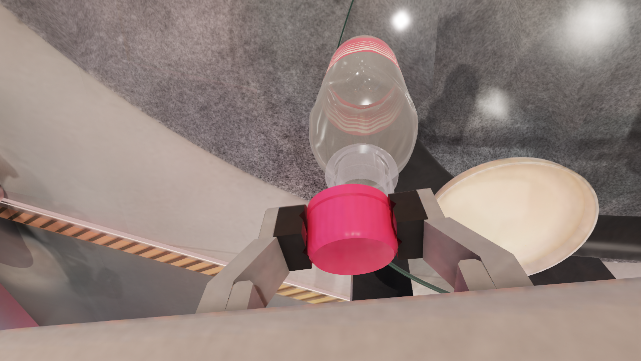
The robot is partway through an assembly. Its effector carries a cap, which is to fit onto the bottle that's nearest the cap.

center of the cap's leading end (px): (348, 210)
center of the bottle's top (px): (360, 200)
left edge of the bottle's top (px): (329, 199)
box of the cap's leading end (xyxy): [307, 183, 390, 231]
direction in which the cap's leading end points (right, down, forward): [-0.02, -0.76, 0.65]
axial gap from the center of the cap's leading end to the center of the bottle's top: 10.0 mm
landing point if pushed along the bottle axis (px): (349, 194)
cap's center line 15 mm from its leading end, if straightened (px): (346, 239)
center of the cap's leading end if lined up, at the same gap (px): (360, 217)
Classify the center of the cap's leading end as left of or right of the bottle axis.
left
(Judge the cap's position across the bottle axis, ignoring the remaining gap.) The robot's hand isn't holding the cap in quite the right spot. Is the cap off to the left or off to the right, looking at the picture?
It's off to the left.
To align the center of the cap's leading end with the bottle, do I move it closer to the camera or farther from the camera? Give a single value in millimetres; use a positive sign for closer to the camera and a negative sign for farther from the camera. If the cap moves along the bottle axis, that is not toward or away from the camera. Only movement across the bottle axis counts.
-3.0
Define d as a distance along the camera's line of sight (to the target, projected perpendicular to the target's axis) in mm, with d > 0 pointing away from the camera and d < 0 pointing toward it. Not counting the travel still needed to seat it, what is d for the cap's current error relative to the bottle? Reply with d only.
-3.0
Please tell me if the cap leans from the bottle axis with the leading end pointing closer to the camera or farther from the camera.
closer
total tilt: 17 deg
